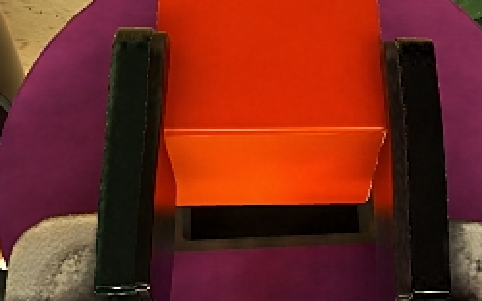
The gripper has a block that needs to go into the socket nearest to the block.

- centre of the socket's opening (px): (272, 154)
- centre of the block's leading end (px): (268, 121)
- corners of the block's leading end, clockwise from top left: (177, 45), (357, 43), (368, 204), (171, 208)
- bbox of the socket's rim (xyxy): [182, 76, 370, 241]
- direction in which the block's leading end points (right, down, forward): [-0.02, 0.44, 0.90]
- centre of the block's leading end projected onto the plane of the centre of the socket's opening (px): (269, 163)
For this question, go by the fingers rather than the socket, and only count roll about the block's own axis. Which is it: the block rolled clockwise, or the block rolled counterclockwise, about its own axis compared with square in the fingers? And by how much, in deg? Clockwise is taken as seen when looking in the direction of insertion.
counterclockwise, 2°
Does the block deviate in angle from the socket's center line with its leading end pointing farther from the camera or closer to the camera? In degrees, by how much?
farther, 1°
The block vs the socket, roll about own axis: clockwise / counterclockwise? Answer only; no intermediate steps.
clockwise
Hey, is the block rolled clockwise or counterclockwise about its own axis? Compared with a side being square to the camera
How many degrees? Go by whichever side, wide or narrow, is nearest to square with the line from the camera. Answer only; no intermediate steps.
counterclockwise, 1°
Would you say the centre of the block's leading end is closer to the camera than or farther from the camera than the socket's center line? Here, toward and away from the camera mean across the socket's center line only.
closer
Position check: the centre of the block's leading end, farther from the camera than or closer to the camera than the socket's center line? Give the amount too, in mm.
closer, 1.9 mm
